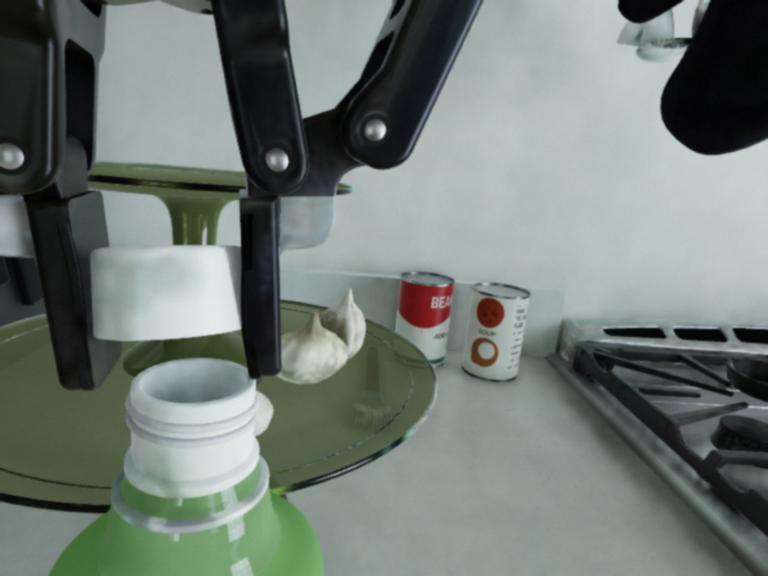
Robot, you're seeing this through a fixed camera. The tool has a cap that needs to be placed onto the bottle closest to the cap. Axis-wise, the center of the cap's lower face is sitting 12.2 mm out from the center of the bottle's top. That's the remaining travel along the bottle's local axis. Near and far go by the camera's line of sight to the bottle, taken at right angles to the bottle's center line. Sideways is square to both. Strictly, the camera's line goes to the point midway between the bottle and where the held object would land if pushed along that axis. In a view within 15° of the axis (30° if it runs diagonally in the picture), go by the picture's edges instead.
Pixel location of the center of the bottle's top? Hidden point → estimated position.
(195, 378)
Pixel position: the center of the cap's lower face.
(176, 329)
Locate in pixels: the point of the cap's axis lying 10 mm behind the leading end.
(173, 281)
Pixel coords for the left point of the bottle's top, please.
(129, 383)
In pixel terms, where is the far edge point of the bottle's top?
(194, 356)
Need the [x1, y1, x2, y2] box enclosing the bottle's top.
[130, 356, 256, 406]
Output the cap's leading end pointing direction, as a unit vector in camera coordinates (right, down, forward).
[0.03, 1.00, 0.06]
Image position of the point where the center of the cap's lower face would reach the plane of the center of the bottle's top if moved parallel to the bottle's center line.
(176, 383)
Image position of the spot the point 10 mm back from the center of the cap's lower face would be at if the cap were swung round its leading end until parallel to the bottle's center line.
(175, 282)
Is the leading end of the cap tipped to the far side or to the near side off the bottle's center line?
near side
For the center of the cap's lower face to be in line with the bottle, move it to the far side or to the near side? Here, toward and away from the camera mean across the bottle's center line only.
far side
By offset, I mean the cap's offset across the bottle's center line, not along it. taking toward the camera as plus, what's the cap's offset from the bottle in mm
+1.6 mm
